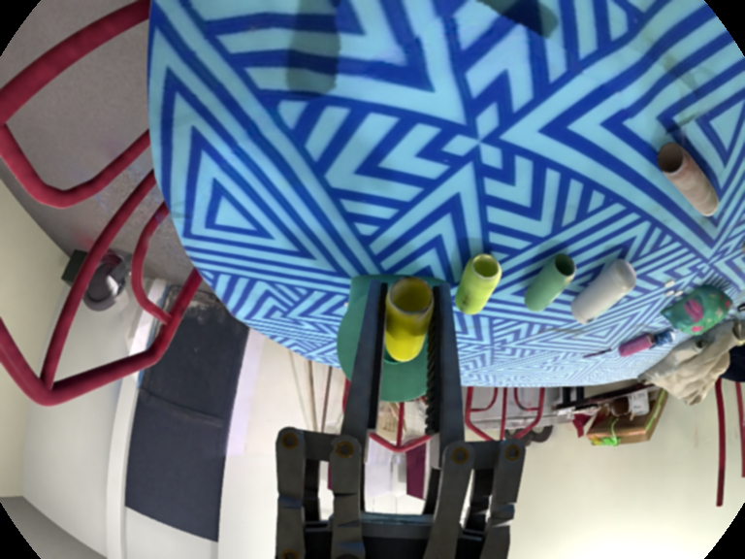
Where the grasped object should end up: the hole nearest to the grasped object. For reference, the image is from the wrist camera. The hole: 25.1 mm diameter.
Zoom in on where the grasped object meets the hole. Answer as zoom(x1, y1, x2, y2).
zoom(330, 300, 490, 460)
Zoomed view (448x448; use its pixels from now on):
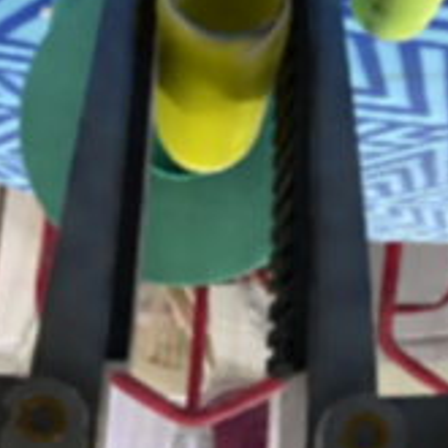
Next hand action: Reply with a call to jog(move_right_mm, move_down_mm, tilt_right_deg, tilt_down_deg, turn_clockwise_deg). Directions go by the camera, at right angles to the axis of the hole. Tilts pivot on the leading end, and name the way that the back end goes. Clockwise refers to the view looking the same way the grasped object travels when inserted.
jog(-5.6, -1.6, -3, 21, 0)
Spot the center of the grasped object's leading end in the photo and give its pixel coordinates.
[205, 130]
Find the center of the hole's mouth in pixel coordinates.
[181, 123]
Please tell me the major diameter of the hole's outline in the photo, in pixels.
112 px
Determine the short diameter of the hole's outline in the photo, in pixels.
110 px
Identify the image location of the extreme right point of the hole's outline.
[237, 122]
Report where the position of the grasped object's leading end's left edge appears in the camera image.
[161, 129]
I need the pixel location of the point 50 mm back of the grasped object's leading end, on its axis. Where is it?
[223, 9]
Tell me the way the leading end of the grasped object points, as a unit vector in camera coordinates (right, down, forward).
[0.04, 0.56, 0.82]
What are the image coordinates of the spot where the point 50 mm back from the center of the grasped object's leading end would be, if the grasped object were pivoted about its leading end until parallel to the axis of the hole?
[205, 130]
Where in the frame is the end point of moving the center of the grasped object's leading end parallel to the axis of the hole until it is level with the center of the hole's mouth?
[206, 130]
